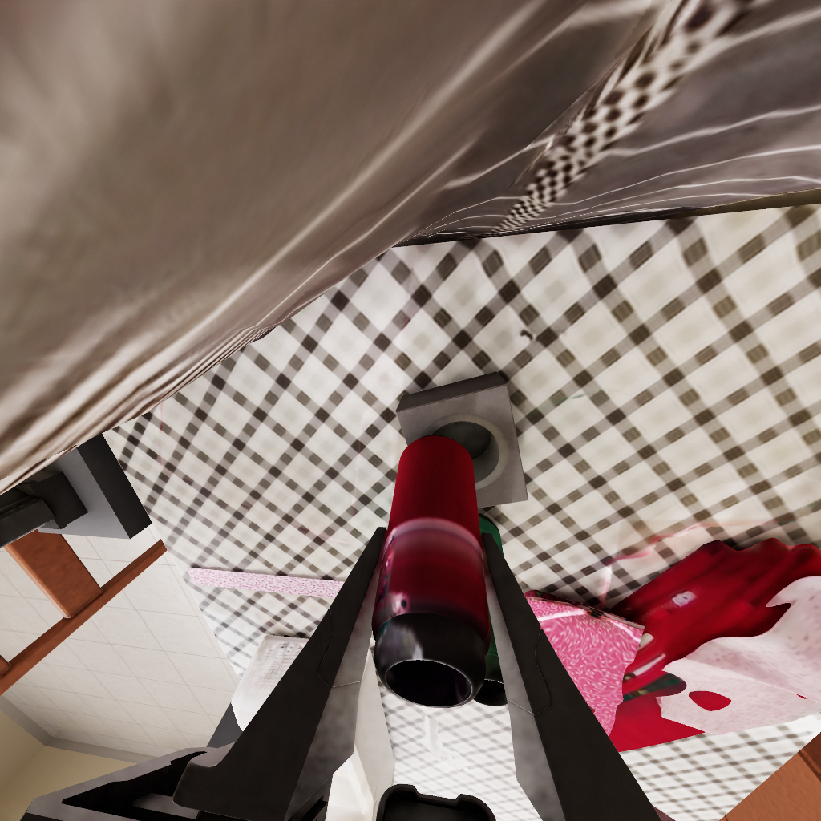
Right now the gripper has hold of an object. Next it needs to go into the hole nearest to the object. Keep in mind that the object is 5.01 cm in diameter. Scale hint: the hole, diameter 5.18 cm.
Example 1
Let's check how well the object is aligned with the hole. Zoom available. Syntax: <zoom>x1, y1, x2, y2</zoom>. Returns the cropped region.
<zoom>240, 350, 620, 730</zoom>
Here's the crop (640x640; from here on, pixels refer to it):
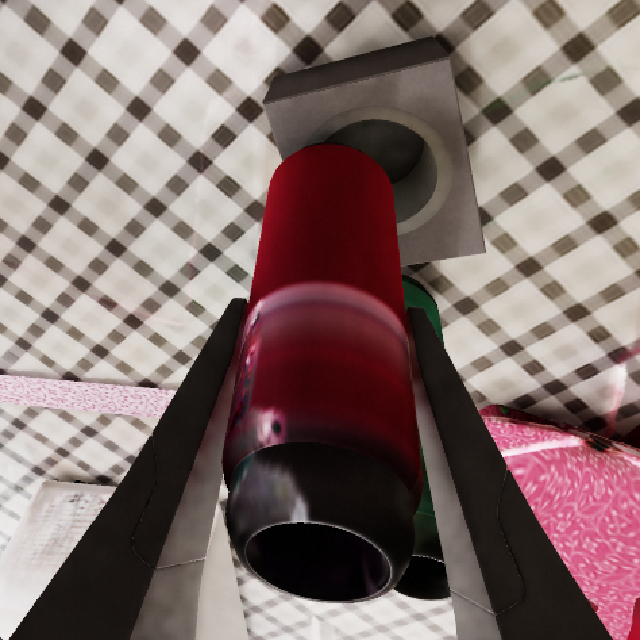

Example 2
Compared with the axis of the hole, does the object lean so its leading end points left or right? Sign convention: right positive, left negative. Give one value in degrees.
0

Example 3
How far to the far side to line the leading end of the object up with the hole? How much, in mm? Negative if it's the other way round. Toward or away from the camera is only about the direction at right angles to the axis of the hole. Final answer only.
-3

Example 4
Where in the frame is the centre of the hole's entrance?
(373, 176)

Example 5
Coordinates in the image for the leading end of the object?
(330, 188)

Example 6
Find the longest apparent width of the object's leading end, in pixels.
107 px

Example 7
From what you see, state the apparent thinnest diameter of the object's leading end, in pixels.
90 px

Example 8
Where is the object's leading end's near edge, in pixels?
(327, 140)

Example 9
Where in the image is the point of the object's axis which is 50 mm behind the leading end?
(326, 278)

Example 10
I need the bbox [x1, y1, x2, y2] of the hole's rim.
[311, 119, 437, 227]

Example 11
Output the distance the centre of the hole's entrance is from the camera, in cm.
18.5 cm

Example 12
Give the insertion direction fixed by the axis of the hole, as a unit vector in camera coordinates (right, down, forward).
[0.12, -0.36, 0.92]

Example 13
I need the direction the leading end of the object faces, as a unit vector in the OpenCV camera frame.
[0.11, -0.37, 0.92]

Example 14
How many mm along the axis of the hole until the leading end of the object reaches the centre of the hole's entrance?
4 mm

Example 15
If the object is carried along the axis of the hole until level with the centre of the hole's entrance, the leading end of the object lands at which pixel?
(330, 183)
